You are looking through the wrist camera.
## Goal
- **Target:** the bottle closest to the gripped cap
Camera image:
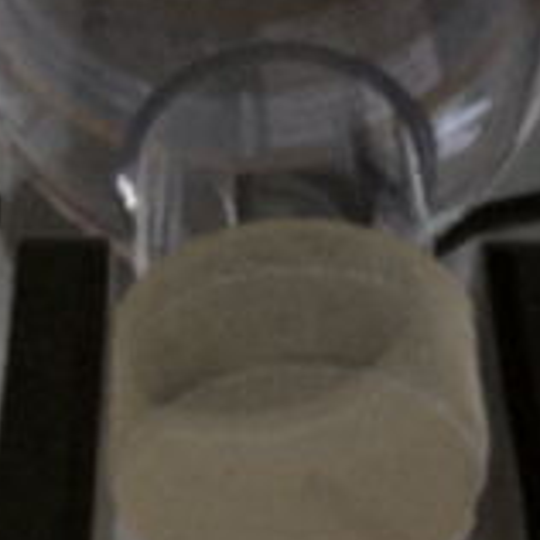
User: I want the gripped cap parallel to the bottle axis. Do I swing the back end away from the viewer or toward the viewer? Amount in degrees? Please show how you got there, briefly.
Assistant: If it were straight, the gripped cap would be seen about 41° from end-on
It's seen about 46° from end-on
Its back end leans 46 - 41 = 5° away from the viewer, so its leading end points toward the viewer
Final answer: 5° toward
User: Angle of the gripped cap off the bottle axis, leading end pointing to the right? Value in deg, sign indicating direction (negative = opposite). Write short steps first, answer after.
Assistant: Leading end at (292, 354)
10 mm back along its center line: (298, 457)
If it were straight, that would be at (300, 448)
The difference has a component of 2.7 px to the left
At about 14.3 px/mm, that's 2.7 / 14.3 = 0.2 mm
Its back end leans asin(0.2 / 10) = 1° that way, so its leading end points to the right
Final answer: 1
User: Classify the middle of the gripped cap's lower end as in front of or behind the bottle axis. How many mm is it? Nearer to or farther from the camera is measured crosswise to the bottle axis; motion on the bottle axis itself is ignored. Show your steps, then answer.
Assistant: Leading end at (292, 354), bottle at (282, 257)
Gap along the axis ≈ 17.1 mm
Pushed straight on, it lands at (280, 218)
Its miss has a component of 39.4 px toward the viewer
Scale that way ≈ 9.61 px/mm
Offset = 39.4 / 9.61 = 4.1 mm
Final answer: 4.1 mm in front
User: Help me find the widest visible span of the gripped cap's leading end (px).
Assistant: 372
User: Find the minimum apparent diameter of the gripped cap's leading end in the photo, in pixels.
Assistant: 256
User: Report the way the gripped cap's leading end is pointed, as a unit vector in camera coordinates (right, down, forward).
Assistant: [0.03, -0.66, 0.75]
